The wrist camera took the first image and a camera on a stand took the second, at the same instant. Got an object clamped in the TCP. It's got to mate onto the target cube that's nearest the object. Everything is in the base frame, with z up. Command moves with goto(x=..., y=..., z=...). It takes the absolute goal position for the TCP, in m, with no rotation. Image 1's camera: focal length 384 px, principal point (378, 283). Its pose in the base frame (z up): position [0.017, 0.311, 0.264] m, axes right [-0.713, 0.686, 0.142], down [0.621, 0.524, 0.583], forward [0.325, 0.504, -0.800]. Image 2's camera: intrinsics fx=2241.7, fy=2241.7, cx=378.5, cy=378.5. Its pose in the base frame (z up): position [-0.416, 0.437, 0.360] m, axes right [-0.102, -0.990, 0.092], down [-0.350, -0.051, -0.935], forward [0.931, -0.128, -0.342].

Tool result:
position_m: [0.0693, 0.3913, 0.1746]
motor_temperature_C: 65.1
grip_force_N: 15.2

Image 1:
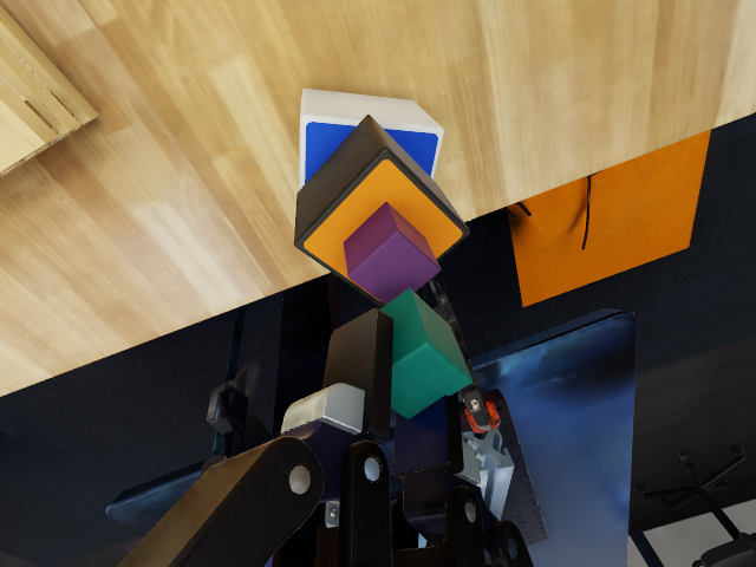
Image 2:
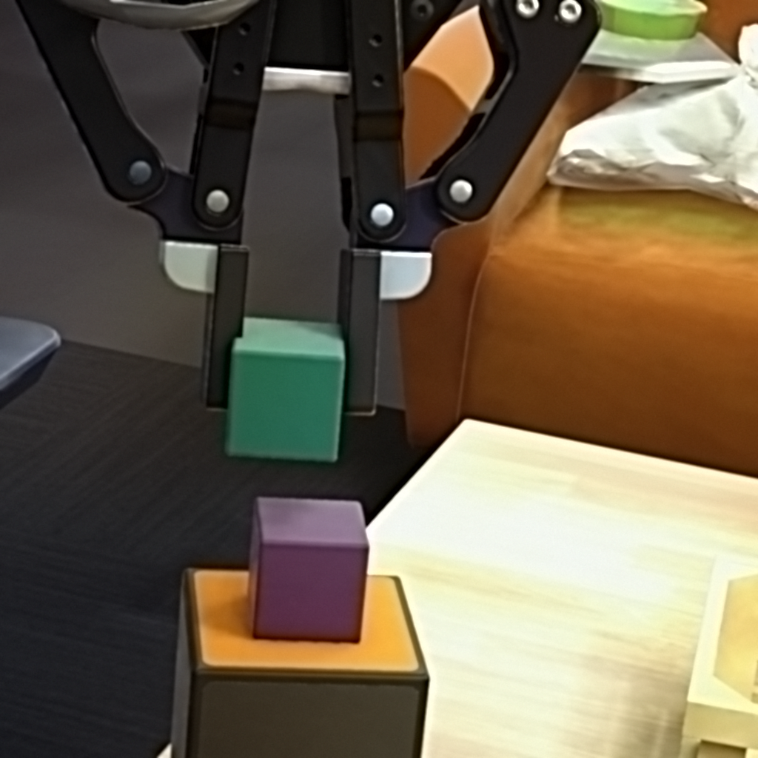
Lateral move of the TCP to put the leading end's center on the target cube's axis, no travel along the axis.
goto(x=0.0613, y=0.3834, z=0.1746)
